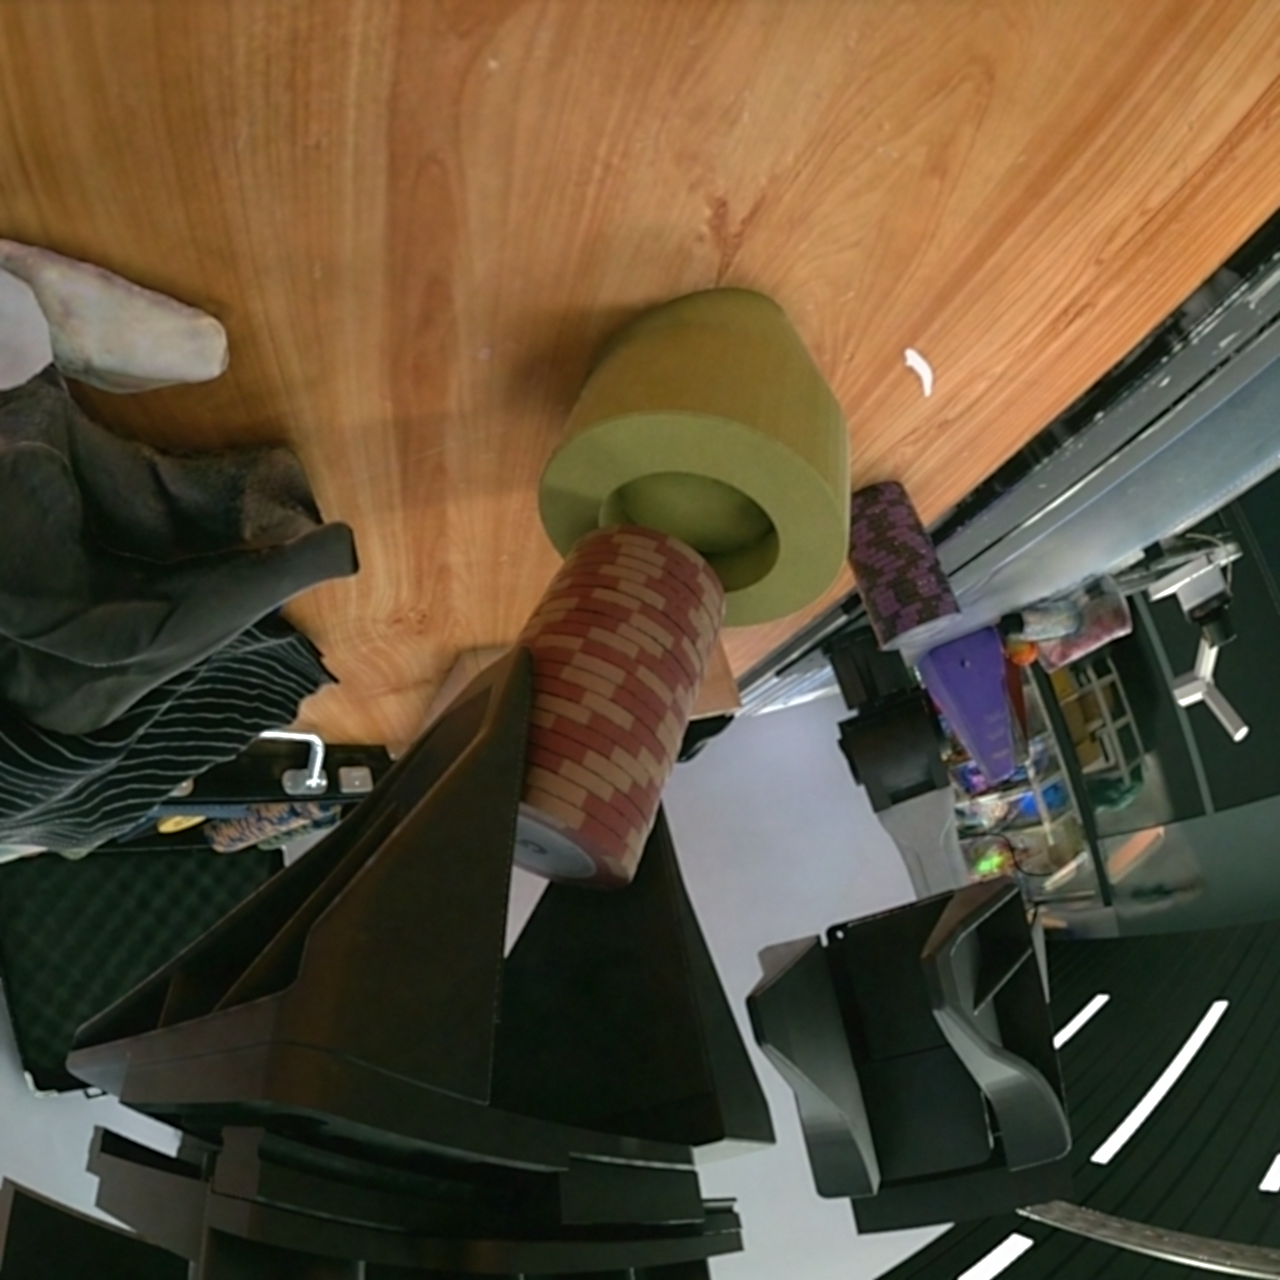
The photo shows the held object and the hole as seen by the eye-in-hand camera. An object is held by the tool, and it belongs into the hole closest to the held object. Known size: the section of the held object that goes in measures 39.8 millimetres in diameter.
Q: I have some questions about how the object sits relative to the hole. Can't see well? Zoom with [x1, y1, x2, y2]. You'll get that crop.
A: [340, 400, 910, 970]
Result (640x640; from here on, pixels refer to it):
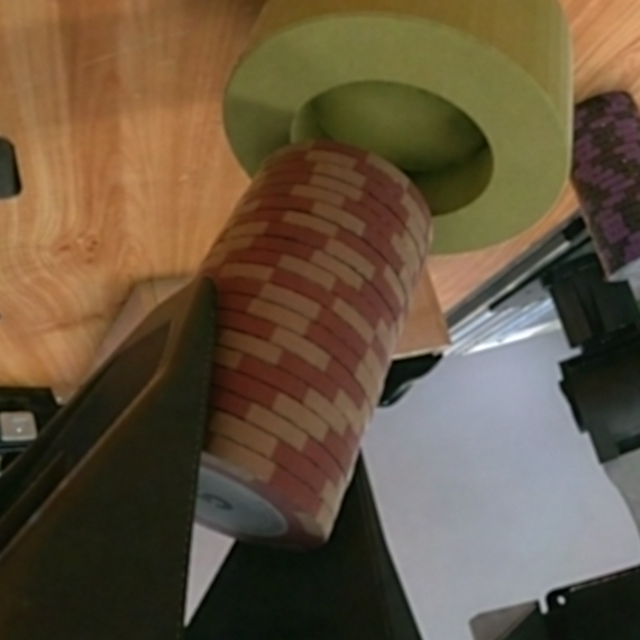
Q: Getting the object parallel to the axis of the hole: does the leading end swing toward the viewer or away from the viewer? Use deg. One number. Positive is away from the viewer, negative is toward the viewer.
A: -7.7
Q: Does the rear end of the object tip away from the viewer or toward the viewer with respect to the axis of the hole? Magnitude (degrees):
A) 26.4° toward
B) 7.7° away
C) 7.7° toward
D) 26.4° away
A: C
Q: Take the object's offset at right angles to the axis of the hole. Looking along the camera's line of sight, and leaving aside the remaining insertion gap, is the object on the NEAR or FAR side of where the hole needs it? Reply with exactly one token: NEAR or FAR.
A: FAR
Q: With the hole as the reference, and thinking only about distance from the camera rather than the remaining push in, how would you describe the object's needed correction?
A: Closer to the camera
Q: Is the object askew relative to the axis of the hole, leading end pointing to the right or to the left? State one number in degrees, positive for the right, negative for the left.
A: +6.6
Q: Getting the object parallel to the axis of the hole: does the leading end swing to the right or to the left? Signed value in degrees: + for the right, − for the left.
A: -6.6
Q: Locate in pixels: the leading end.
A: (341, 213)
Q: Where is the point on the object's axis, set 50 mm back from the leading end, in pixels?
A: (247, 415)
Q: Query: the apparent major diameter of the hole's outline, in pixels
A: 206 px
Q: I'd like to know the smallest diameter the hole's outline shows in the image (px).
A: 134 px
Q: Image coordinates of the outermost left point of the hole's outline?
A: (290, 130)
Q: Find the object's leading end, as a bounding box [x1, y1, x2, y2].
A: [254, 138, 432, 277]
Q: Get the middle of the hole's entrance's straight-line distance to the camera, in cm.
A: 14.1 cm
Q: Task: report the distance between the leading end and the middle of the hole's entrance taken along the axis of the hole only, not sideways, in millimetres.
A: 7.0 mm
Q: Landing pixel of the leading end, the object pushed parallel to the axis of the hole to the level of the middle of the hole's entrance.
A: (348, 188)
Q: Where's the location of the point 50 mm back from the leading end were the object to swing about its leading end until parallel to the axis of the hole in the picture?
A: (277, 438)
